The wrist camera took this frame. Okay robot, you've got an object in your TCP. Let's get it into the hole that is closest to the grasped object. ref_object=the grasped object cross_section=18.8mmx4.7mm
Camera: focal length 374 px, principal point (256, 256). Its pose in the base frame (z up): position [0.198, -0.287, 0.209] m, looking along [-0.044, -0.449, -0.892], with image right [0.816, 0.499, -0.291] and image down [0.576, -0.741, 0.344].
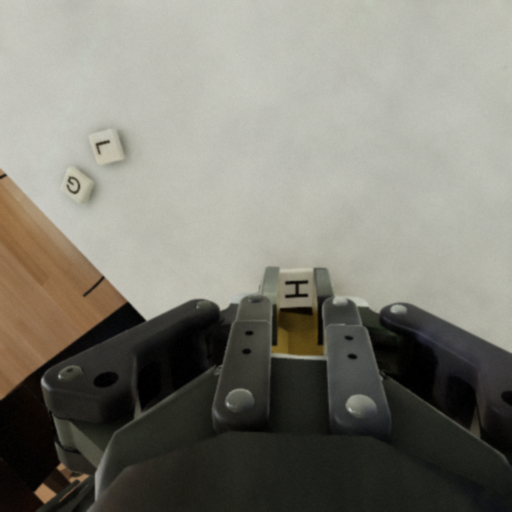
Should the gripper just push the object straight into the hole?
No. Twist the object 20 degrees clockwise, as seen from its tail end. Shift the object 3.0 mm to the near side. Then slide it straight in.
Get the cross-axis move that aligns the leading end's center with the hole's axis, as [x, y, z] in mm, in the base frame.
[1.0, 0.6, 2.8]
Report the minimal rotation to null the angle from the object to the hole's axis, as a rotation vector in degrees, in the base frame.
[0, 0, -1]
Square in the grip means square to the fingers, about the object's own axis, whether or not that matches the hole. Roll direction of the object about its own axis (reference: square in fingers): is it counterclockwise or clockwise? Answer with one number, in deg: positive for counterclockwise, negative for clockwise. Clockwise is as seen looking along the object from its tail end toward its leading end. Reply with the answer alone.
8
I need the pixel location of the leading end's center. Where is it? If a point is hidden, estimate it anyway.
(296, 305)
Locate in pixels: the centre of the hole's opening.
(297, 309)
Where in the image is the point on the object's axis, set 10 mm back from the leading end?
(296, 287)
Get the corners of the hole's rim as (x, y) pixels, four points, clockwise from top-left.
(278, 303), (320, 309), (318, 316), (274, 310)
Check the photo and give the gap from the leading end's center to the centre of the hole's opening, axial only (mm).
0.5
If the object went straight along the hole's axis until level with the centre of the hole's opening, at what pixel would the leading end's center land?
(296, 306)
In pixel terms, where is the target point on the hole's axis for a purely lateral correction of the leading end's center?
(297, 308)
